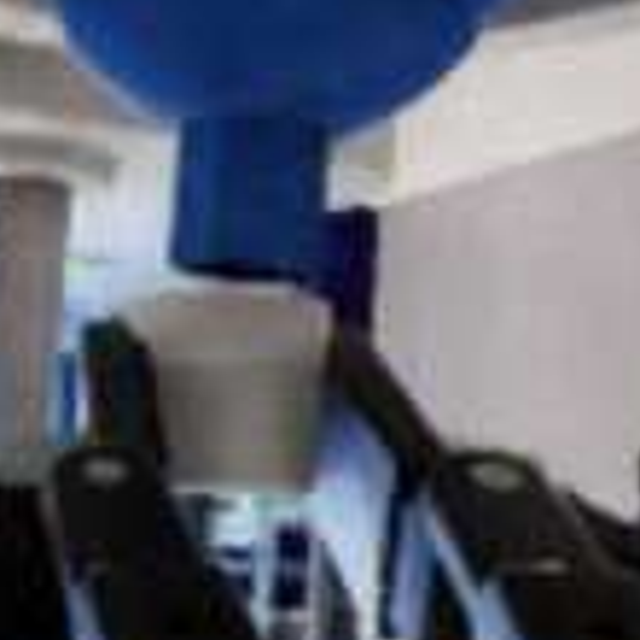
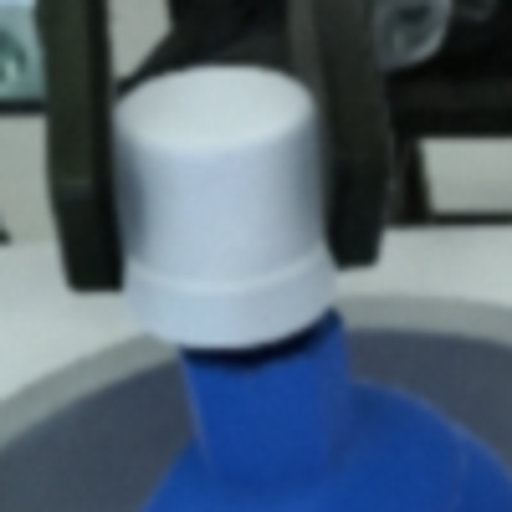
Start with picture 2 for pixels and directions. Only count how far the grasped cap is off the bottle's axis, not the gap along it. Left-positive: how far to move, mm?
-2.3 mm

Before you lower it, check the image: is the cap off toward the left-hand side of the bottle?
Yes

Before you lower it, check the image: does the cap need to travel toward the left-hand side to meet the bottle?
No

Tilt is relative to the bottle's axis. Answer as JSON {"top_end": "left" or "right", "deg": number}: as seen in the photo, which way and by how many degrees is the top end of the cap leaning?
{"top_end": "right", "deg": 4}
